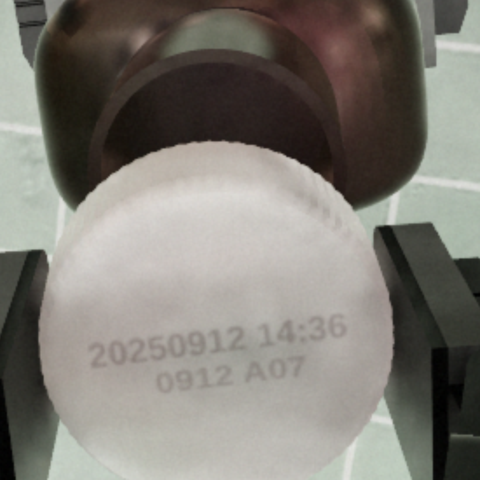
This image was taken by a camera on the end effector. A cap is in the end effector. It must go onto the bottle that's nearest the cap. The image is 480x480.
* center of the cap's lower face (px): (214, 299)
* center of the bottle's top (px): (216, 175)
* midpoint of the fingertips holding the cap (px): (216, 327)
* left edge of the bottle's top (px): (87, 154)
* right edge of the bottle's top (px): (345, 196)
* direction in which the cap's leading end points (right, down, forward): [-0.03, -0.32, 0.95]
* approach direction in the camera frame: [0.06, -0.34, 0.94]
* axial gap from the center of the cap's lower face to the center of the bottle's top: 14.3 mm
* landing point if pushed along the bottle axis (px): (220, 254)
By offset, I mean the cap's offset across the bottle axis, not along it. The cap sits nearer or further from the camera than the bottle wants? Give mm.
Further, 11.1 mm.
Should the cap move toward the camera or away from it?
toward
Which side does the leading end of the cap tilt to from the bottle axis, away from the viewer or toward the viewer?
away
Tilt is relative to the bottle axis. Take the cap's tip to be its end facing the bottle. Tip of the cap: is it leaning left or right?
Left.
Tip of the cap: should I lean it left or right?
Right.
